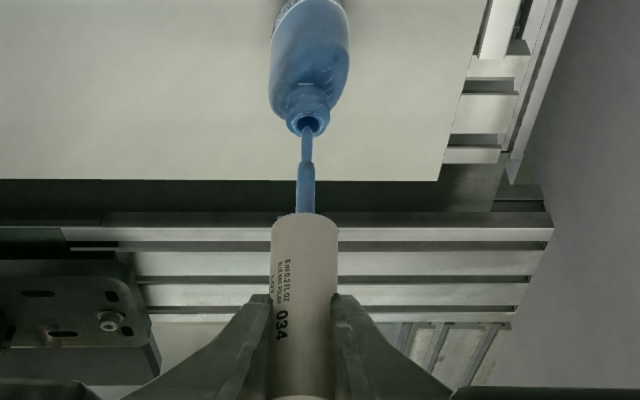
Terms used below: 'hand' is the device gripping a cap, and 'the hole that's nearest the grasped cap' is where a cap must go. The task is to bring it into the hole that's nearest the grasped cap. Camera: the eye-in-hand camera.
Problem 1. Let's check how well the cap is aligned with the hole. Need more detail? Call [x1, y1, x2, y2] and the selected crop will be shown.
[210, 90, 340, 220]
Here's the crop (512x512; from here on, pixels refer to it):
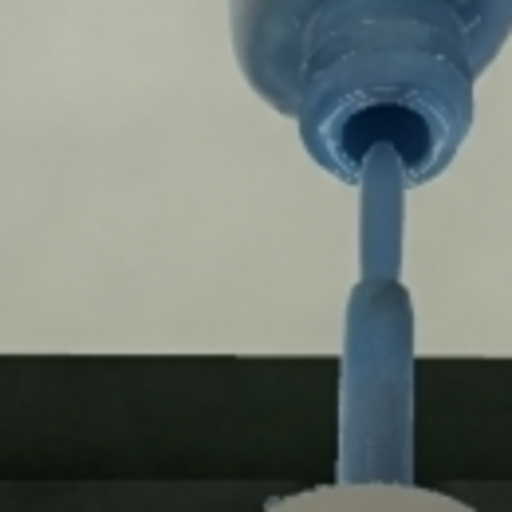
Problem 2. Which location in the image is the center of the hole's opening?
[386, 139]
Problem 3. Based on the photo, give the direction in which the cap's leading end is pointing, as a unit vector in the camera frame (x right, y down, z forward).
[0.01, -0.82, 0.57]
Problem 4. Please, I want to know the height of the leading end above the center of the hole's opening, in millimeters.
1 mm
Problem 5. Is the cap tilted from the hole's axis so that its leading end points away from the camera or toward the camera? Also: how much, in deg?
Toward, 7°
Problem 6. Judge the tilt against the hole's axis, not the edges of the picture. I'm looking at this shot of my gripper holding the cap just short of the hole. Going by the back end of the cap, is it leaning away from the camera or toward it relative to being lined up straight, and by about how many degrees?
Away from the camera, 7°
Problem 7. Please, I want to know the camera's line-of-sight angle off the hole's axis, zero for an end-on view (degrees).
42°
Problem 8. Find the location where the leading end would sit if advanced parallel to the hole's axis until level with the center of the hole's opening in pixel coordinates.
[383, 137]
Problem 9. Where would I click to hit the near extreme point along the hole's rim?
[386, 105]
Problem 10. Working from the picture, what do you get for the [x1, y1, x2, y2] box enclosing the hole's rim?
[343, 105, 429, 171]
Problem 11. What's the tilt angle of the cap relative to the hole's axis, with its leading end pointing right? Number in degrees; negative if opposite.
1
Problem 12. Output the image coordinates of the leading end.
[383, 146]
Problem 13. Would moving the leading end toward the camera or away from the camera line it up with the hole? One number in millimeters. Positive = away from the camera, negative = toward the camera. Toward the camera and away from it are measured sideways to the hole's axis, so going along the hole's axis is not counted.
0
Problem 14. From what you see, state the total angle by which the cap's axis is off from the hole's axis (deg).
7°
